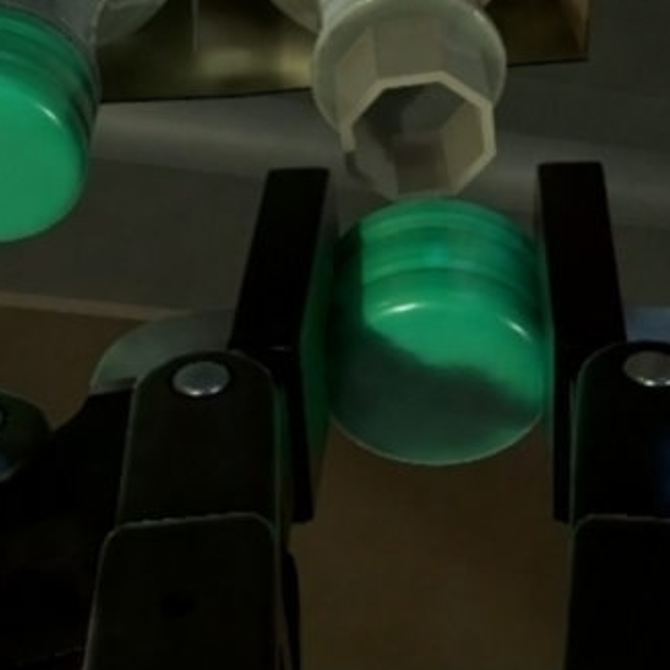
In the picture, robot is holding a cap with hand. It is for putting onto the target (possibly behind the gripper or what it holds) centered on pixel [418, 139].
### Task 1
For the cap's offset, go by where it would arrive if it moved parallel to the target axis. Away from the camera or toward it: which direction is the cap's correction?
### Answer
Toward the camera.

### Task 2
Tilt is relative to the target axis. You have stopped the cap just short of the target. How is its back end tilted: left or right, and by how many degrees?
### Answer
Left, 6°

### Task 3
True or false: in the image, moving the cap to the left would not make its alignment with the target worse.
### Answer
False

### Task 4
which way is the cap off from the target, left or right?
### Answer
left

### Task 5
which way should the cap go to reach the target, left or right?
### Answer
right
